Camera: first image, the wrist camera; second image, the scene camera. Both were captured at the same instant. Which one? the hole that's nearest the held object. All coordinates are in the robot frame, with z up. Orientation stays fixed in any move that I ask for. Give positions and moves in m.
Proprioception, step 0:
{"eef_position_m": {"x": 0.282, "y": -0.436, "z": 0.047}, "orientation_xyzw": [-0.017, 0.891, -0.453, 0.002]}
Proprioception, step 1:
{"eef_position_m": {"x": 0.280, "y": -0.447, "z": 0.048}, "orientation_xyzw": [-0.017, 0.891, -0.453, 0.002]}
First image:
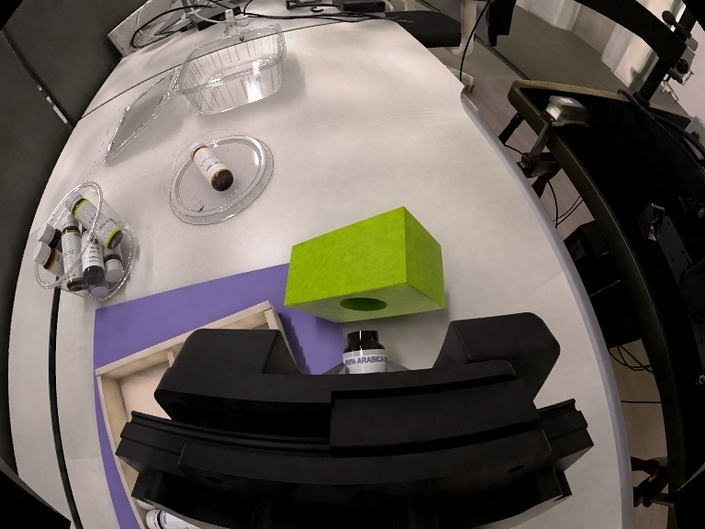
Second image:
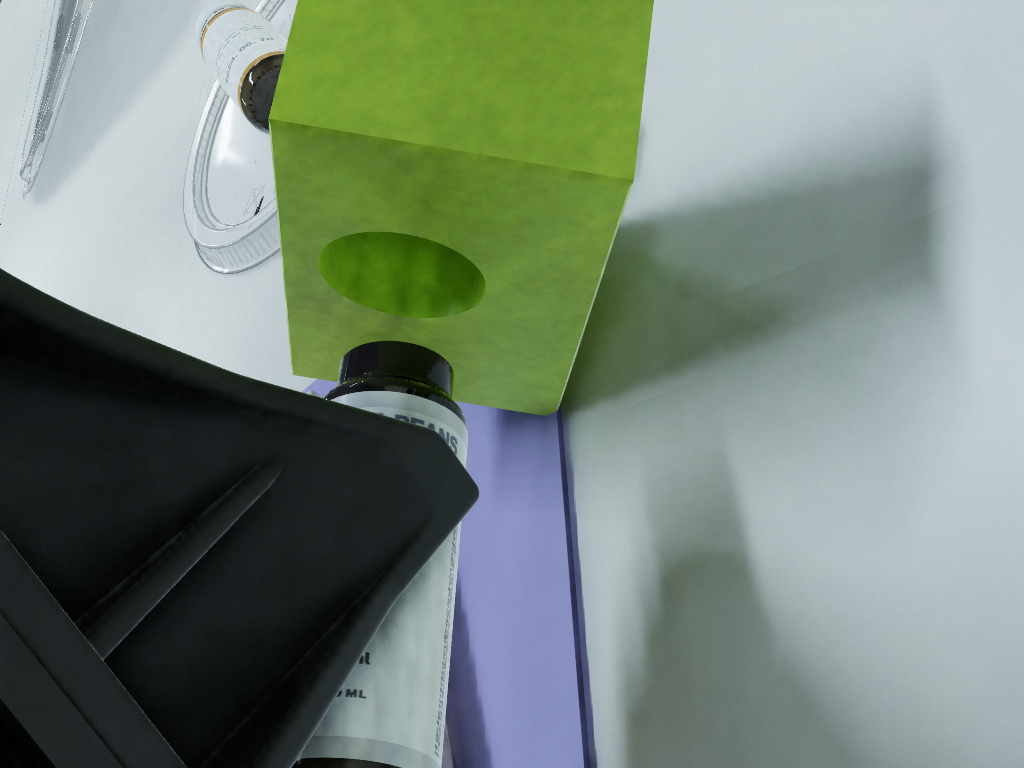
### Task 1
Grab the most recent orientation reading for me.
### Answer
[-0.017, 0.891, -0.453, 0.002]
